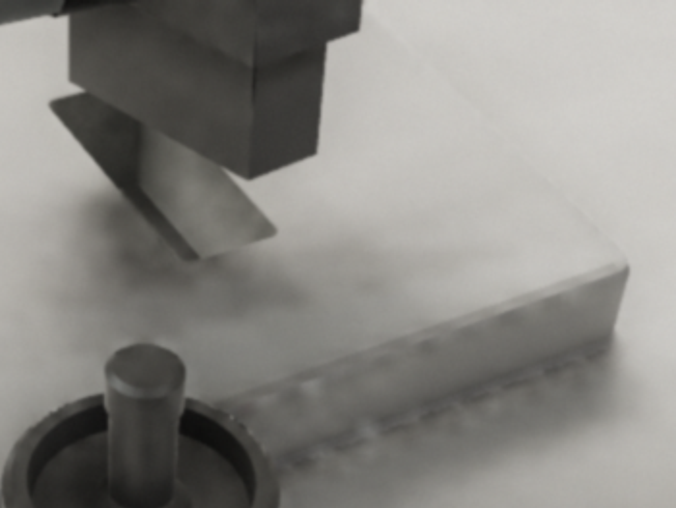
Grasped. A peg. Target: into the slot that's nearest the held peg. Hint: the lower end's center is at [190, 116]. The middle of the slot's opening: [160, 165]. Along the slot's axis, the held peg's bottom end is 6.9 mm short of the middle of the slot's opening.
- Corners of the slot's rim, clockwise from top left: [45, 101], [140, 75], [281, 232], [182, 263]
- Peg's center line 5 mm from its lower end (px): [193, 44]
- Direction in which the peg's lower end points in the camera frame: [-0.07, 0.73, 0.68]
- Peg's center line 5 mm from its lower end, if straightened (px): [193, 50]
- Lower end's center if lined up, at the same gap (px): [163, 80]
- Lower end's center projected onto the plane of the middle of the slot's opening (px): [186, 201]
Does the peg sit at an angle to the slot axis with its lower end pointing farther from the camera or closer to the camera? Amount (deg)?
Closer, 9°
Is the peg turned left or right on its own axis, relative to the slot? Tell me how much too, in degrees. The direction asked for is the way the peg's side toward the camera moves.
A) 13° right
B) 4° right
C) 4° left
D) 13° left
A
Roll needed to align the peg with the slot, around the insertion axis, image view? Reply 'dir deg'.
cw 13
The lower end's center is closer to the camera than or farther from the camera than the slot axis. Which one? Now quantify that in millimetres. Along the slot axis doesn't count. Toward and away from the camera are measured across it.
Closer, 4.0 mm
